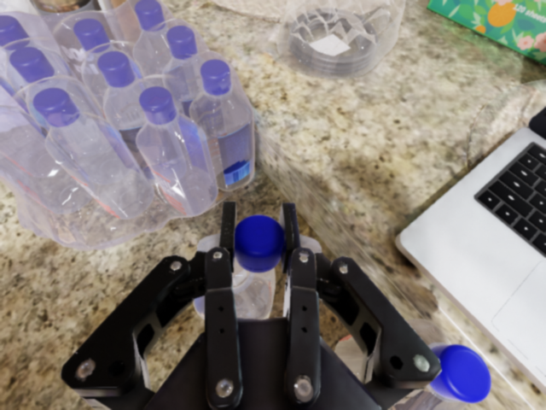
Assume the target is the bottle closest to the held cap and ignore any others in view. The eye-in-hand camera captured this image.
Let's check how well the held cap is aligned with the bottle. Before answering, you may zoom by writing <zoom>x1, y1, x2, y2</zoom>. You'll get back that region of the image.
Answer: <zoom>190, 190, 330, 330</zoom>
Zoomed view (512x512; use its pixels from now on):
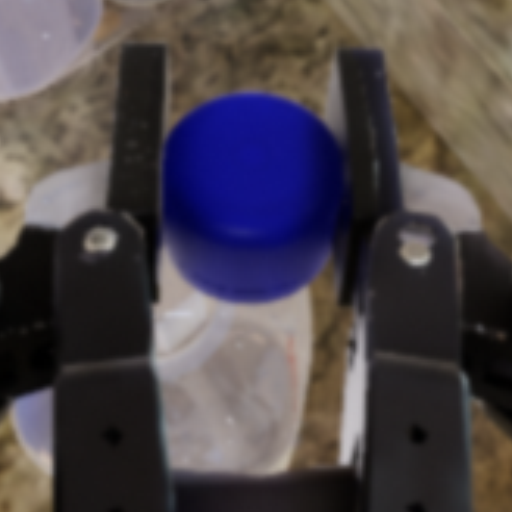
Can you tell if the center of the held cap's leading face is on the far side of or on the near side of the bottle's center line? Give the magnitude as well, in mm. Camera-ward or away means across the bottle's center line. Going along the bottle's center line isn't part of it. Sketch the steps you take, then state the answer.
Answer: Lower end at [248, 226], bottle at [142, 266]
Gap along the axis ≈ 12.7 mm
Pushed straight on, it lands at [248, 249]
Its miss has a component of 0.2 px to the far side
Scale that way ≈ 5.46 px/mm
Offset = 0.2 / 5.46 = 0.0 mm
Answer: 0.0 mm
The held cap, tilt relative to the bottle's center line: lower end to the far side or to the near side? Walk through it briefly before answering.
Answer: If it were straight, the held cap would be seen about 18° from end-on
It's seen about 32° from end-on
Its upper end leans 32 - 18 = 14° to the far side, so its lower end points to the near side
Answer: near side
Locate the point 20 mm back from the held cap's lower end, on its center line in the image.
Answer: [252, 157]
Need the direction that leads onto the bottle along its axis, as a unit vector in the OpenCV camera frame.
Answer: [-0.05, 0.46, 0.88]
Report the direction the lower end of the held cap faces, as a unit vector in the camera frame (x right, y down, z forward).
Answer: [-0.07, 0.66, 0.75]
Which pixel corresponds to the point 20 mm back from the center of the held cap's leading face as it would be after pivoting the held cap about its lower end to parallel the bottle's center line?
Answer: [249, 184]
